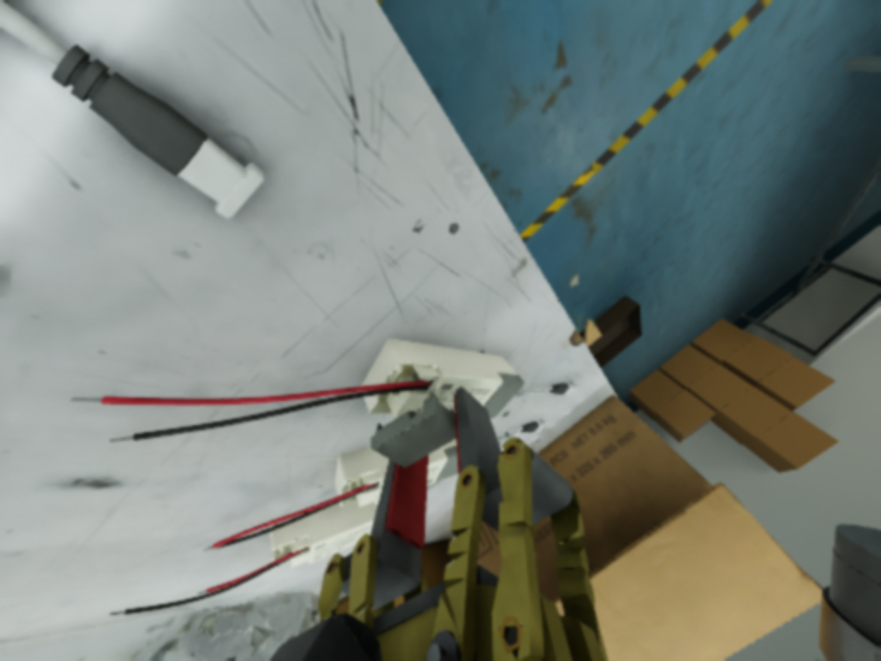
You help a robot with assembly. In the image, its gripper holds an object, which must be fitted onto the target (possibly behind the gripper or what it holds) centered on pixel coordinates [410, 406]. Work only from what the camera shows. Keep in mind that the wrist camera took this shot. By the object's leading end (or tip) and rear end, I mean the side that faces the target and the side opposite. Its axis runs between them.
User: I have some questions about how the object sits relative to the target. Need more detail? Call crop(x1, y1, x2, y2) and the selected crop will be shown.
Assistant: crop(310, 350, 490, 530)
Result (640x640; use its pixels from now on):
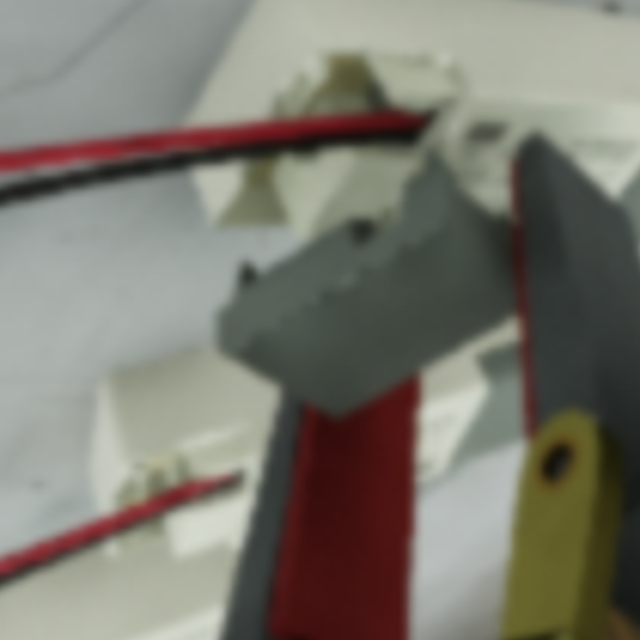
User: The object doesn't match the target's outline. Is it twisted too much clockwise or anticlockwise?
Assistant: clockwise
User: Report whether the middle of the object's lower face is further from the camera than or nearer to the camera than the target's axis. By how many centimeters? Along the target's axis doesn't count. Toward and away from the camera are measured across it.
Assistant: 0.25 cm nearer
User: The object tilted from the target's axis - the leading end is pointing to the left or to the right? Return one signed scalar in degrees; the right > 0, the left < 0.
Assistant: 13
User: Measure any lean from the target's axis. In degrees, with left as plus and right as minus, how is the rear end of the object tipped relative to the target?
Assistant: +13°
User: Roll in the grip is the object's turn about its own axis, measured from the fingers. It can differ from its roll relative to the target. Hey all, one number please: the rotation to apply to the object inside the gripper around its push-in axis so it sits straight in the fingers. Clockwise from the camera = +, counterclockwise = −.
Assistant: -8°
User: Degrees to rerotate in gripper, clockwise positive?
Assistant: -8°
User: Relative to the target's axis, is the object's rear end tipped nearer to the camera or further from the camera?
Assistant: Nearer
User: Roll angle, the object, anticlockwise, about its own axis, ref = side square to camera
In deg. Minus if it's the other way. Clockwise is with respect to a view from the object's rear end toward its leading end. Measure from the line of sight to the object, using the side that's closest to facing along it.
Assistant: 31
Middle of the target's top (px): (358,202)
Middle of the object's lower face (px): (376,236)
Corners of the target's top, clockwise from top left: (353,159), (419,159), (363,242), (297,245)
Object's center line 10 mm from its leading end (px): (384,290)
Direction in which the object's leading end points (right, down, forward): [-0.18, -0.57, 0.80]
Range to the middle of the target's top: 17.5 cm
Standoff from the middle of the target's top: 0.82 cm
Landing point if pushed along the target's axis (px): (356,194)
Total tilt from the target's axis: 17°
